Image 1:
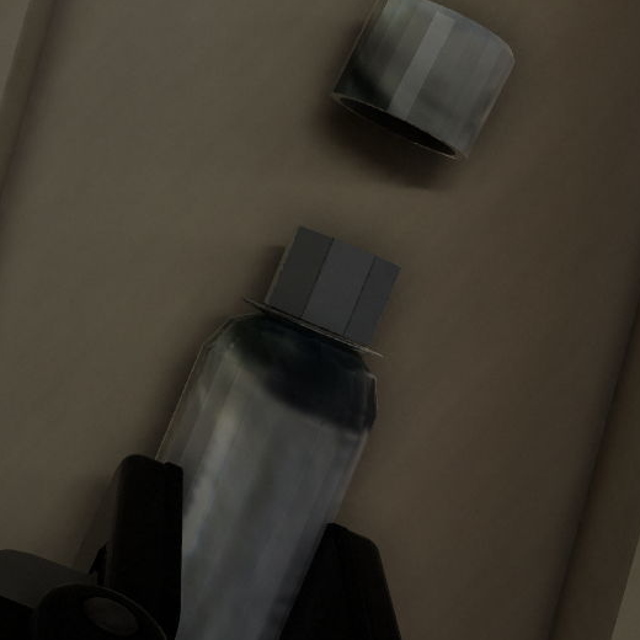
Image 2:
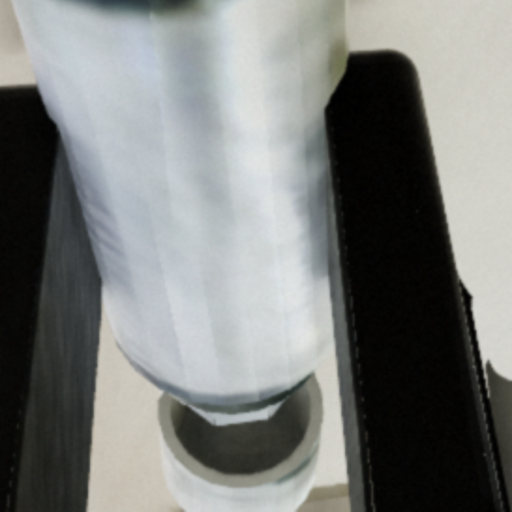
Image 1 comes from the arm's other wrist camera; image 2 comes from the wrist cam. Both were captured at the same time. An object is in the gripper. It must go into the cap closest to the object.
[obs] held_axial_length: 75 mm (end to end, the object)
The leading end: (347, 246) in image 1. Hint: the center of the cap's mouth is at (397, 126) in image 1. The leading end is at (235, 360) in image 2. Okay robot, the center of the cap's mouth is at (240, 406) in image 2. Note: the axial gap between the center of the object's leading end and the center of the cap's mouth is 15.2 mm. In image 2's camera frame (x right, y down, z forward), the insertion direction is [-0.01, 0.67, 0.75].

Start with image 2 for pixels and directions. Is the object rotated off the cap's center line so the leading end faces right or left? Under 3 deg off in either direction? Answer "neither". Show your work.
Leading end at (235, 360)
50 mm back along its center line: (184, 47)
If it were straight, that would be at (235, 32)
The difference has a component of 50.2 px left
At about 14.29 px/mm, that's 50.2 / 14.29 = 3.5 mm
Its rear end leans asin(3.5 / 50) = 4° that way, so its leading end points right
So: Right

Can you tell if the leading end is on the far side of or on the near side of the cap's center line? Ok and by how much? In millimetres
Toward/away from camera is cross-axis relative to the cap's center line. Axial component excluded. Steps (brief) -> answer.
Image 2: leading end at (235, 360), cap at (240, 406)
Image 1: leading end at (347, 246), cap at (397, 126)
Let g be the gap along the axis, d the offset away from image 2's camera, and s the offset to the right in image 2
s ≈ -0.5 mm
In image 2 it looks 4.3 mm out along the axis: 0.42 g + 0.91 d = 4.3
In image 1 it looks 14.8 mm out along the axis: 0.99 g + 0.11 d - 0.03 s = 14.8
Solving: g = 15.2 mm, d = -2.3 mm
So: 2.3 mm to the near side

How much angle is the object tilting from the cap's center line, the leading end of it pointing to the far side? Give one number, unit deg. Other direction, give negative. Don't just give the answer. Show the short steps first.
If it were straight, the object would be seen about 26° from end-on
It's seen about 25° from end-on
Its rear end leans 26 - 25 = 1° to the near side, so its leading end points to the far side
So: +1

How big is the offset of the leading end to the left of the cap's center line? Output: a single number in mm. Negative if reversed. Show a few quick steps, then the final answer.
Leading end at (235, 360), cap at (240, 406)
Gap along the axis ≈ 15.2 mm
Pushed straight in, it lands at (235, 426)
Its miss has a component of 5.2 px left
Scale that way ≈ 9.5 px/mm
Offset = 5.2 / 9.5 = 0.5 mm
So: +0.5
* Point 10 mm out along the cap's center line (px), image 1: (359, 203)
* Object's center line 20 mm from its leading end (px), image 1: (281, 406)
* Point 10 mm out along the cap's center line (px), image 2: (240, 362)
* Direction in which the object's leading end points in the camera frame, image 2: [0.06, 0.65, 0.76]
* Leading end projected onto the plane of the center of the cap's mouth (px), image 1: (406, 128)

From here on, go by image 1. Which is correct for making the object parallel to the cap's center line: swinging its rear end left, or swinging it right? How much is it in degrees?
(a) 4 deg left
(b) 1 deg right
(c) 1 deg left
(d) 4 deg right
a

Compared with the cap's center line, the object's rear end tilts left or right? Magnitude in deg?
4 deg right
